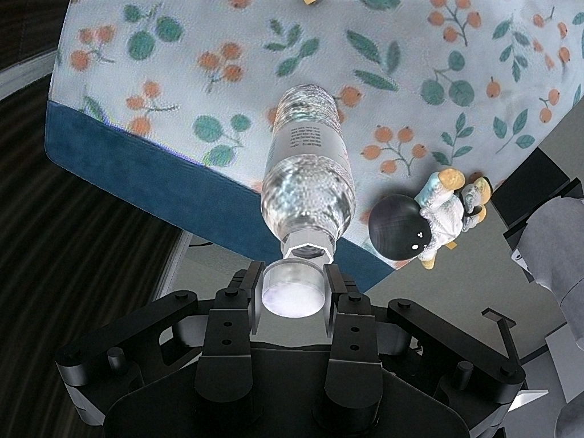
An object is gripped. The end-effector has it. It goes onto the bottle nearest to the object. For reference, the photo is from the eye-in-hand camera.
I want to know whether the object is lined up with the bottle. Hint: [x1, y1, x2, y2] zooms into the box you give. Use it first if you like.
[240, 180, 390, 330]
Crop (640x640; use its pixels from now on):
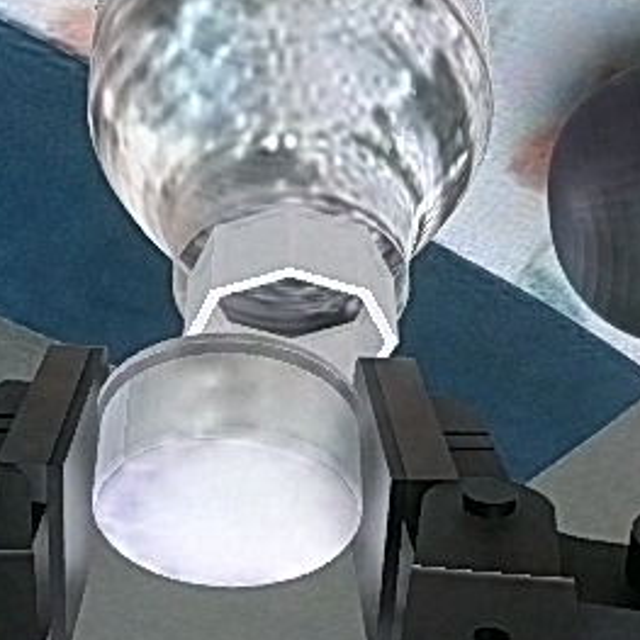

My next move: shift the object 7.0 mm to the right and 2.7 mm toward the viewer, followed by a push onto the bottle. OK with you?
Yes. It's already straight, so go ahead.

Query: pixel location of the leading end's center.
(229,422)

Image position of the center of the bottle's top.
(290,342)

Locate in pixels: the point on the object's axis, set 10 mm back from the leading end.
(227,491)

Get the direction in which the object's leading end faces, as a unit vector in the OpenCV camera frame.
[0.03, -0.64, 0.77]

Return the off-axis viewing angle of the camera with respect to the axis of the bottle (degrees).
49

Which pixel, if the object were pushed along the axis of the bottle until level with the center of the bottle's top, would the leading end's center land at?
(232,356)

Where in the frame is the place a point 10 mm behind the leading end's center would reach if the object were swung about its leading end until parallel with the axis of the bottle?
(226,492)
